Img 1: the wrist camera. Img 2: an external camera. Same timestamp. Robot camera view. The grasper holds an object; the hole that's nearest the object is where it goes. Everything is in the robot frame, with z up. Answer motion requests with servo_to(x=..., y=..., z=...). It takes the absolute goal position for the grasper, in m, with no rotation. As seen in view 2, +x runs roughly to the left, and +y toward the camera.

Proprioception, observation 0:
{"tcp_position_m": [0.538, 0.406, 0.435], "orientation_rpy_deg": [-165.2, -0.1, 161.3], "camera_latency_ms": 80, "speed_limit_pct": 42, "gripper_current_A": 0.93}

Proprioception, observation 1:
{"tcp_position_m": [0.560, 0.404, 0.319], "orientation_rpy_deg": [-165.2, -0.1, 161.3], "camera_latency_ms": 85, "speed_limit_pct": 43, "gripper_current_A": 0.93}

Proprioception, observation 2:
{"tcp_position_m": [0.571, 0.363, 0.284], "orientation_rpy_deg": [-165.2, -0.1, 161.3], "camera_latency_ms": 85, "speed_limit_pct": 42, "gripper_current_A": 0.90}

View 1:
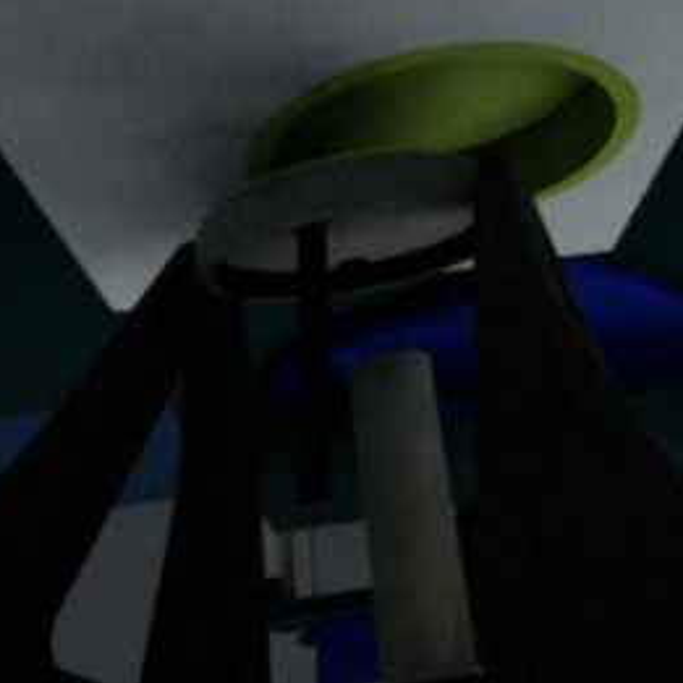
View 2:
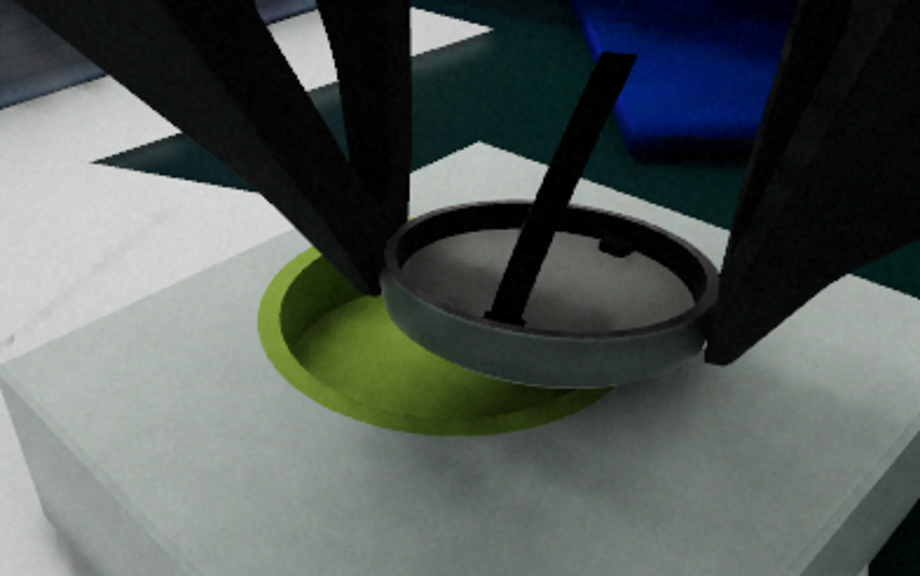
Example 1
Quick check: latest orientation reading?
[-165.2, -0.1, 161.3]
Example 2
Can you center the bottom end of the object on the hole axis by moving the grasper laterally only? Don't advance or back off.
servo_to(x=0.585, y=0.355, z=0.284)
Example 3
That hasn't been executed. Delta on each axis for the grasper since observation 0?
[0.033, -0.043, -0.151]
